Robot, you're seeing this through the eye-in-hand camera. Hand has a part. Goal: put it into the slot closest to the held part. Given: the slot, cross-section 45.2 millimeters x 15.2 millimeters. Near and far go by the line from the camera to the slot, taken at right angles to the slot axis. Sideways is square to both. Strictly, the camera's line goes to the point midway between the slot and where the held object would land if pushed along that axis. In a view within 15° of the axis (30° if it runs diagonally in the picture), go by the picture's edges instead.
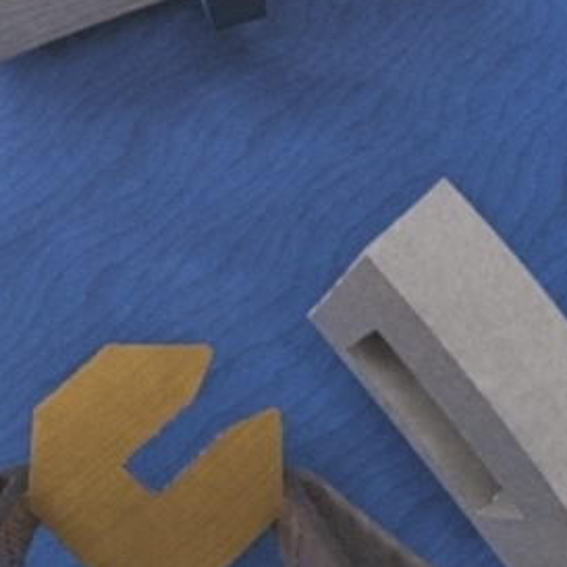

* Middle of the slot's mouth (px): [436, 434]
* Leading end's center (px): [239, 383]
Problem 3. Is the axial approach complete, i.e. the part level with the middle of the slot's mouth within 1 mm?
No
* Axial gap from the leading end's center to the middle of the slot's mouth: 19 mm
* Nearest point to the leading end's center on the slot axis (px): [359, 508]
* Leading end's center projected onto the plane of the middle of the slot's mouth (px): [311, 327]
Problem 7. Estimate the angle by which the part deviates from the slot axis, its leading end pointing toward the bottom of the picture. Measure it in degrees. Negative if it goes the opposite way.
-9.5
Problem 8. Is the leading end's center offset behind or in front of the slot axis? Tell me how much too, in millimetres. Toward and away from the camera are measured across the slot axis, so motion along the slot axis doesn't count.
Behind, 10 mm
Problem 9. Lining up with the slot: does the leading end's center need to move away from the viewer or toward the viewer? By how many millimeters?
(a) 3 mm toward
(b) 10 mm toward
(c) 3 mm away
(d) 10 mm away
b
